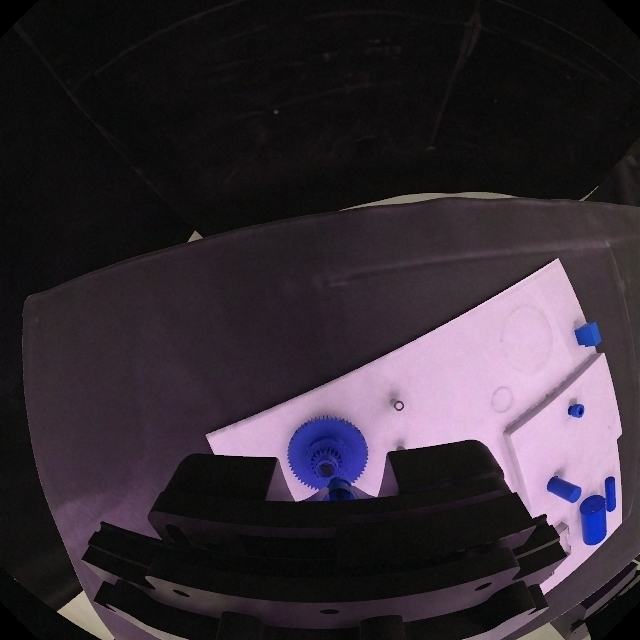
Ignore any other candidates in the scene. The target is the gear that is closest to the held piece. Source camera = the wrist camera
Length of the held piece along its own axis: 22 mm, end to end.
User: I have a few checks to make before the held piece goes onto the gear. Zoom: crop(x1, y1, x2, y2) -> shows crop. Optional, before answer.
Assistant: crop(290, 410, 390, 510)
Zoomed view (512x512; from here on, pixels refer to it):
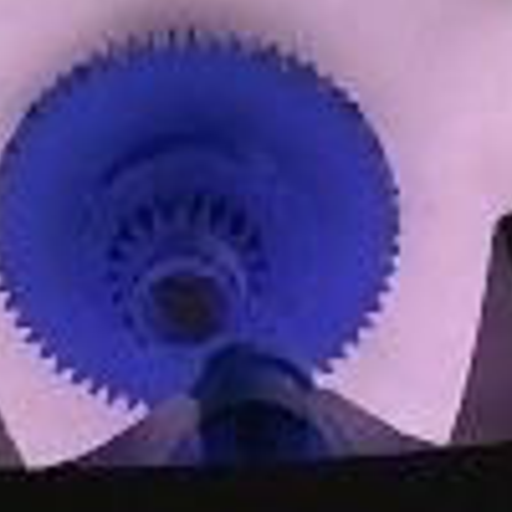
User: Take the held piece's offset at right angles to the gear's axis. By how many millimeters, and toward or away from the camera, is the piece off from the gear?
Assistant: 1.5 mm away from the camera.
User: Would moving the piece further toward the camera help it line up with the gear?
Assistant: Yes
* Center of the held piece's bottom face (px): (253, 394)
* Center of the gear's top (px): (184, 307)
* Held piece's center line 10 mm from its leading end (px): (253, 434)
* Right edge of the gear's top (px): (244, 307)
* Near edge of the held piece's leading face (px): (253, 338)
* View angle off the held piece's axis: 27 degrees
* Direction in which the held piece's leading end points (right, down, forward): [0.06, 0.10, 0.99]
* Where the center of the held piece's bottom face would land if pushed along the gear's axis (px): (248, 317)
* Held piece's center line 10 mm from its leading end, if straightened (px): (255, 430)
